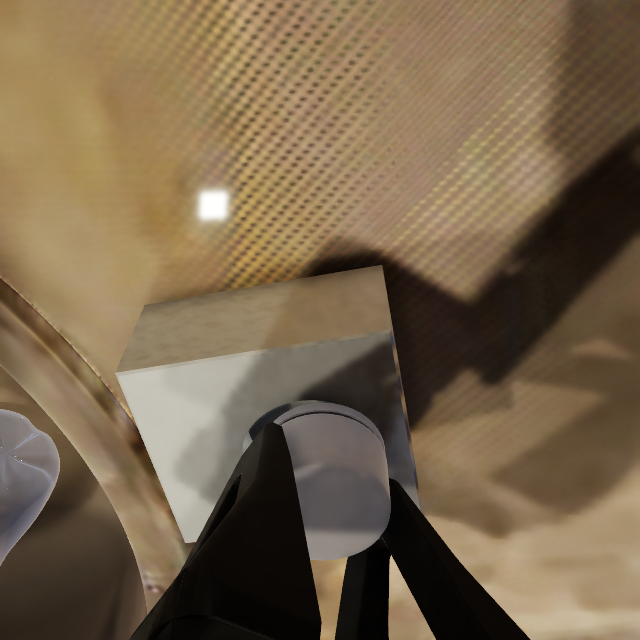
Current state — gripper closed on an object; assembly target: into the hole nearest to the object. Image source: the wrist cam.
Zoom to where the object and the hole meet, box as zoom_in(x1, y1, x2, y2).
zoom_in(190, 280, 510, 600)
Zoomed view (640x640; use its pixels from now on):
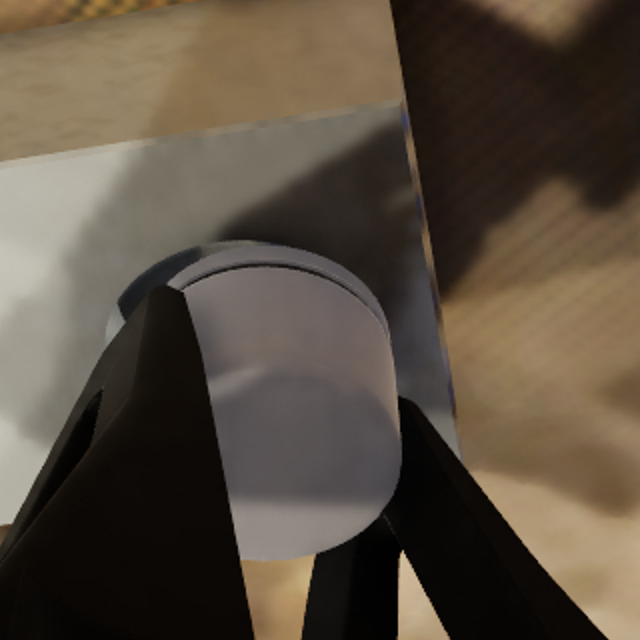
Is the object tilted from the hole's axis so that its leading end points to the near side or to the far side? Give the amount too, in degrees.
1 deg to the far side
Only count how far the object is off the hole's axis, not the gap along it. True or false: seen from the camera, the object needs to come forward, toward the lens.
False
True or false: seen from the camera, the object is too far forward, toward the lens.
True
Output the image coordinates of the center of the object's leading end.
(266, 343)
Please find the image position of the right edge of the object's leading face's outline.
(389, 346)
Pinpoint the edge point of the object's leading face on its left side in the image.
(143, 340)
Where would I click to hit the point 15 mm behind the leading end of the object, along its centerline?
(264, 429)
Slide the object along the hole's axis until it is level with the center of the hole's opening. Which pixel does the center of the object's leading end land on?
(266, 330)
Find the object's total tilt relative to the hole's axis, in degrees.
1
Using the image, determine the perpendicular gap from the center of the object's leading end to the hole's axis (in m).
0.0046
